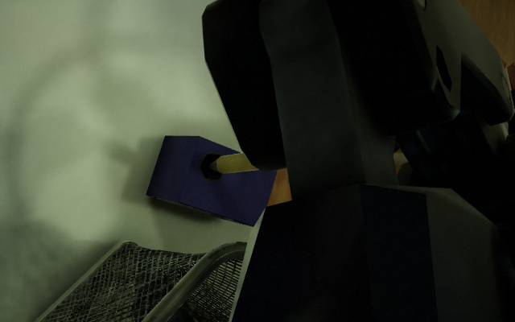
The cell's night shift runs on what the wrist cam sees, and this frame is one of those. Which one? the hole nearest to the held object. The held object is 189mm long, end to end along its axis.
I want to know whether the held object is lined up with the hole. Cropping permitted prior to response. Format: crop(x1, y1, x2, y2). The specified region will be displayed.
crop(170, 110, 270, 210)
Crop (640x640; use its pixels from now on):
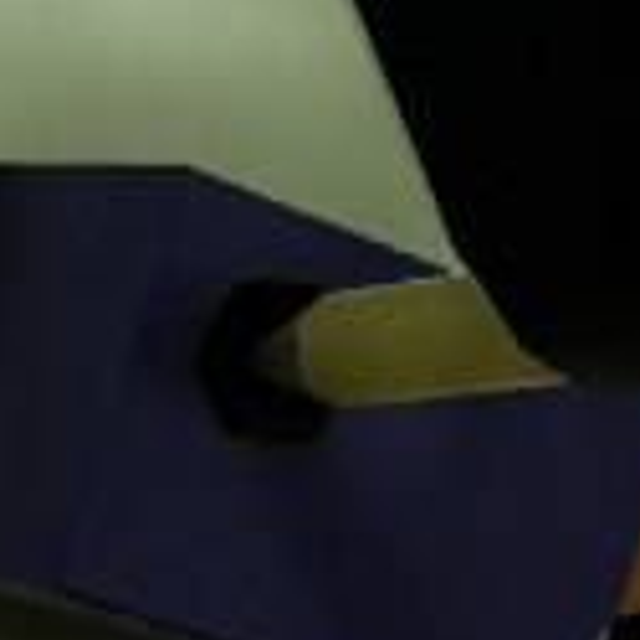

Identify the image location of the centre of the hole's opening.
(276, 364)

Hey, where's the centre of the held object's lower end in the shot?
(246, 363)

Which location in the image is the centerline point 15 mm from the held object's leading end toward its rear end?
(375, 345)

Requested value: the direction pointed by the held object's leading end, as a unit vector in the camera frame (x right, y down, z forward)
[-0.65, 0.08, 0.75]

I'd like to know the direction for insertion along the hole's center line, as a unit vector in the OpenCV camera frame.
[-0.55, -0.04, 0.84]

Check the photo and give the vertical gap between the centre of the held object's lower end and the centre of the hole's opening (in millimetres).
1 mm

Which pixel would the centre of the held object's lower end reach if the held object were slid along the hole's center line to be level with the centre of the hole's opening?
(240, 362)

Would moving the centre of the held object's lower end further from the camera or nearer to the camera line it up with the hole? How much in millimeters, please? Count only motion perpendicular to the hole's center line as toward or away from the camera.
further, 3 mm

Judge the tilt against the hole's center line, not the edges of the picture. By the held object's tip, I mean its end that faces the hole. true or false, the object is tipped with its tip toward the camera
true

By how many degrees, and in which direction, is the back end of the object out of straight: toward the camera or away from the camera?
7°, away from the camera

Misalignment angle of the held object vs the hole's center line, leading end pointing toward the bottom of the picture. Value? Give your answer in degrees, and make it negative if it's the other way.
8

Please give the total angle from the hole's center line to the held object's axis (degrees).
11°
